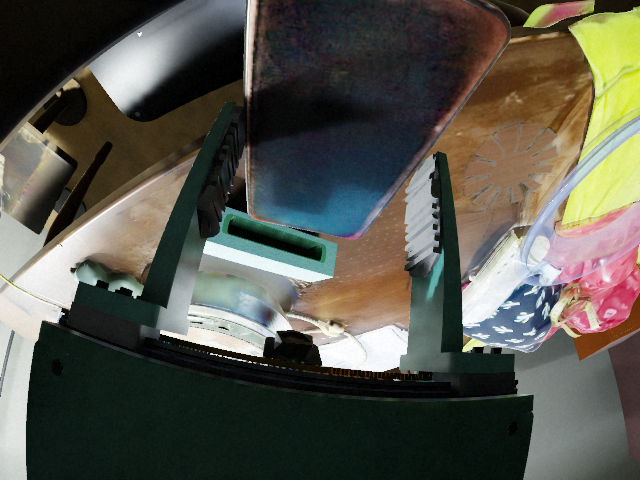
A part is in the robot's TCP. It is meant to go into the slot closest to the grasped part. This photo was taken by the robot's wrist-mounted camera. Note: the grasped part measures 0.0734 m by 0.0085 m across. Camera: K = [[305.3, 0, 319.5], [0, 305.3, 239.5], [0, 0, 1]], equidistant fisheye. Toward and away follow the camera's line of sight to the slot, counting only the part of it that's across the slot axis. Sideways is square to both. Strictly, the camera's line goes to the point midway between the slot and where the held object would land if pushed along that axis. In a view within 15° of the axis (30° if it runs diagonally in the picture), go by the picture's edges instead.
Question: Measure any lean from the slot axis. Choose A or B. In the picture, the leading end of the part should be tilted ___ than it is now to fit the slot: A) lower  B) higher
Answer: B
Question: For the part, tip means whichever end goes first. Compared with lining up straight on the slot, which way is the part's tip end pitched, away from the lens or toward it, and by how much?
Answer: Away from the lens, 12.2°
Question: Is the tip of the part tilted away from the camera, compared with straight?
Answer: Yes
